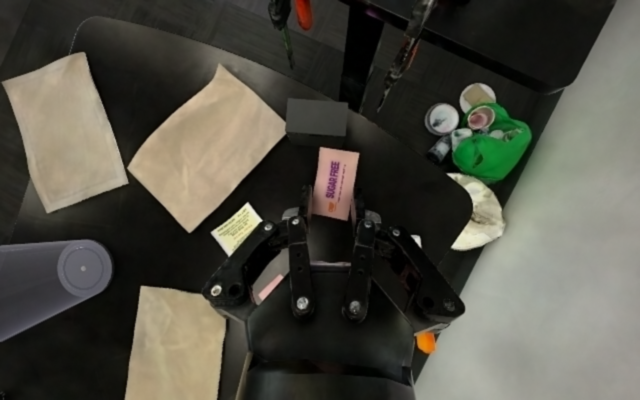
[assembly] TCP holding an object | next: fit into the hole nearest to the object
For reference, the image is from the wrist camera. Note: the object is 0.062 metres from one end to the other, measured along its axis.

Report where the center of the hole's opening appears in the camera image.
[314, 135]

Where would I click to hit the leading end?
[339, 149]

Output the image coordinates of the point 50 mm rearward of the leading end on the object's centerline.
[330, 204]

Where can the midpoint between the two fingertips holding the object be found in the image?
[331, 194]

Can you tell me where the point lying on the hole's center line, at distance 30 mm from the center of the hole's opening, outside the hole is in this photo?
[312, 167]

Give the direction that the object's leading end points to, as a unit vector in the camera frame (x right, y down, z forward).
[0.16, -0.99, -0.02]

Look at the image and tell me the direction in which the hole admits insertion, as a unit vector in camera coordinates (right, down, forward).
[0.09, -1.00, 0.00]

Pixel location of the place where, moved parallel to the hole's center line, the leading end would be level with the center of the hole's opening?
[340, 134]

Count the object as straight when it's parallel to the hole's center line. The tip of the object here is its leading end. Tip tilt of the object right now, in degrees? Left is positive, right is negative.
-4°

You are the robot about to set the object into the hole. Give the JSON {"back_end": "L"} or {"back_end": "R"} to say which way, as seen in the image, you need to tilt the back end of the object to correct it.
{"back_end": "R"}

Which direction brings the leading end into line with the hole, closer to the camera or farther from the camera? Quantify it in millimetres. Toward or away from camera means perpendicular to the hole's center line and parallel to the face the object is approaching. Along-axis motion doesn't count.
Unclear from this view: probably between 1 mm closer and 12 mm farther. I'd look again from closer, or from another side.

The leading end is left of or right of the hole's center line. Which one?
Right

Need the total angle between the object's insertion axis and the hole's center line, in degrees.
4 deg
